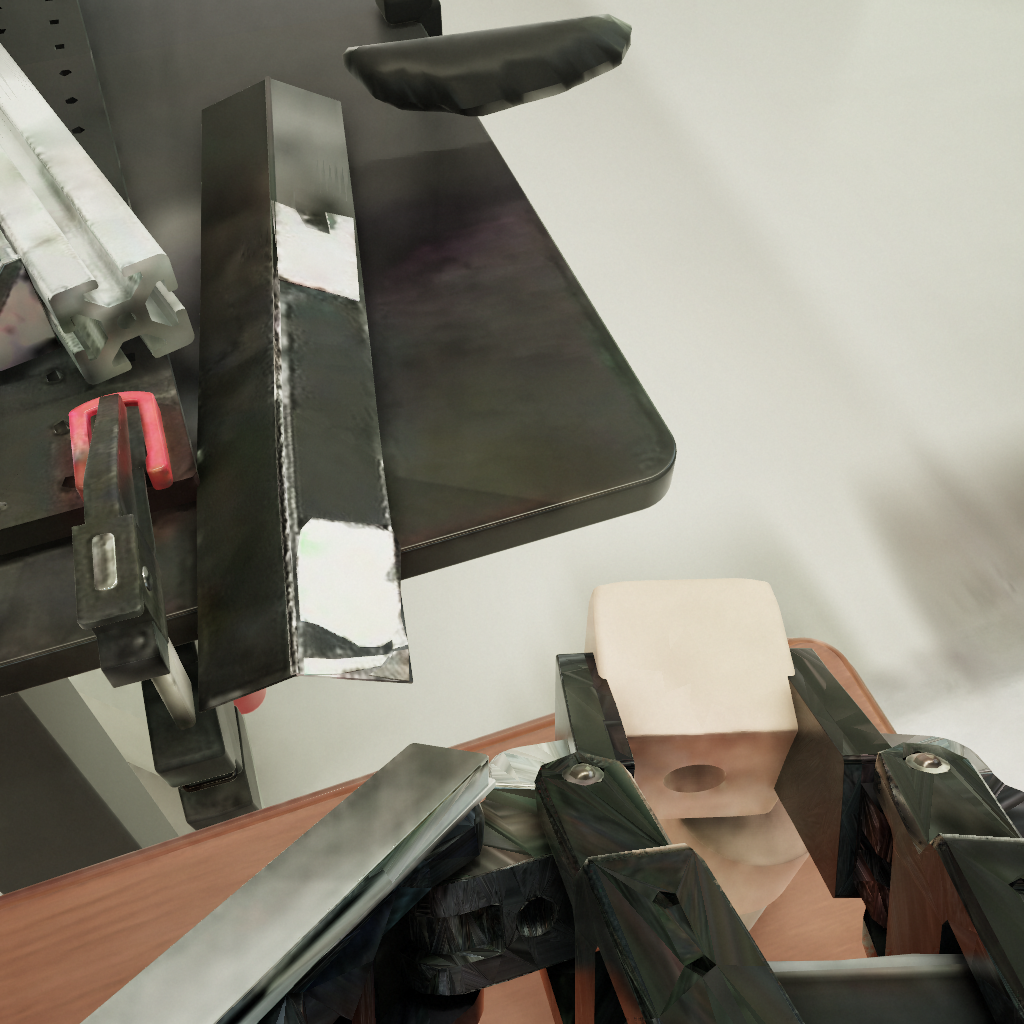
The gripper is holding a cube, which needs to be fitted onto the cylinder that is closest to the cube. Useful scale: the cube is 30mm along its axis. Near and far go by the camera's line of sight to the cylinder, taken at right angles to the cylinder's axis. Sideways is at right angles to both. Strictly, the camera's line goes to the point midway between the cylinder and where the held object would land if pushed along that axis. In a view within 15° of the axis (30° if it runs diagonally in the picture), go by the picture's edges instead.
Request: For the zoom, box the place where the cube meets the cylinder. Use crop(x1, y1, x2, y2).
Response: crop(410, 420, 980, 990)
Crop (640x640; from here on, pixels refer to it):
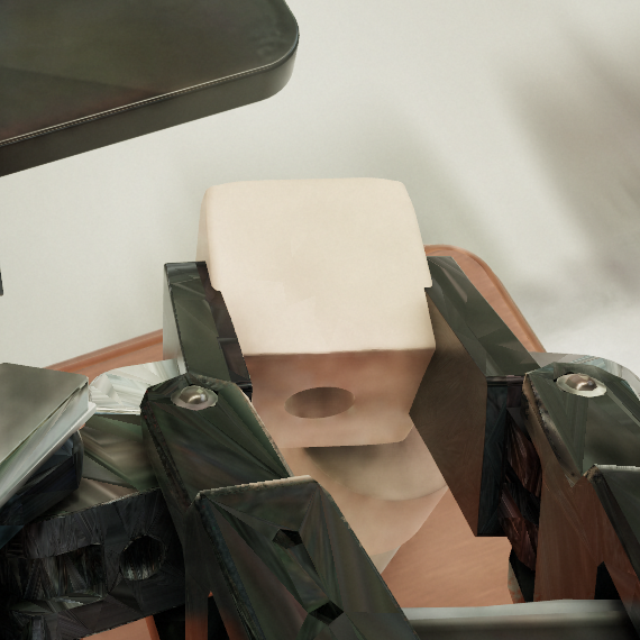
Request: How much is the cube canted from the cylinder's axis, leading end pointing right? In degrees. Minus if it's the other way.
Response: 1.0
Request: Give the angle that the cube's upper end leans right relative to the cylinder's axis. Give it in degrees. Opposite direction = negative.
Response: -1.0
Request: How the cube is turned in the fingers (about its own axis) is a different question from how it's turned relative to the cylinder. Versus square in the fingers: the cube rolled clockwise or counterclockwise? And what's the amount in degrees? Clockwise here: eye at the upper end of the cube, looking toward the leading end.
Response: 0.4° clockwise
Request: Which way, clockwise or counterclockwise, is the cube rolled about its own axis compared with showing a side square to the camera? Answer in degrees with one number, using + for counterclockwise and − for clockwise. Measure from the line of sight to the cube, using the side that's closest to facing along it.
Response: 19.8
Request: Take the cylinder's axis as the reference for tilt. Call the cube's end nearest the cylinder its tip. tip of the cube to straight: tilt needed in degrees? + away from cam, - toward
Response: +2.0°
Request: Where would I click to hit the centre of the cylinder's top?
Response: (381, 405)
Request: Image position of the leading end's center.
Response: (294, 363)
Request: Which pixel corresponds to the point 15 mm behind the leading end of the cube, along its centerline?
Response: (306, 315)
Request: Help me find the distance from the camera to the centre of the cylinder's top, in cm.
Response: 18.8 cm
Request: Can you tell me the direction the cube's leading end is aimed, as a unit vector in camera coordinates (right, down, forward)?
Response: [0.00, 0.64, 0.76]
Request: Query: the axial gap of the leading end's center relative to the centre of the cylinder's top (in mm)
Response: 2.1
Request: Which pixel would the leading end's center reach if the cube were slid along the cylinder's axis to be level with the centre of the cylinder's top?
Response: (292, 369)
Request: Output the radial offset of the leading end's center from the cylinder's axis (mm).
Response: 14.4
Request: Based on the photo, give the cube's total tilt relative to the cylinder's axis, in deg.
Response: 2.2
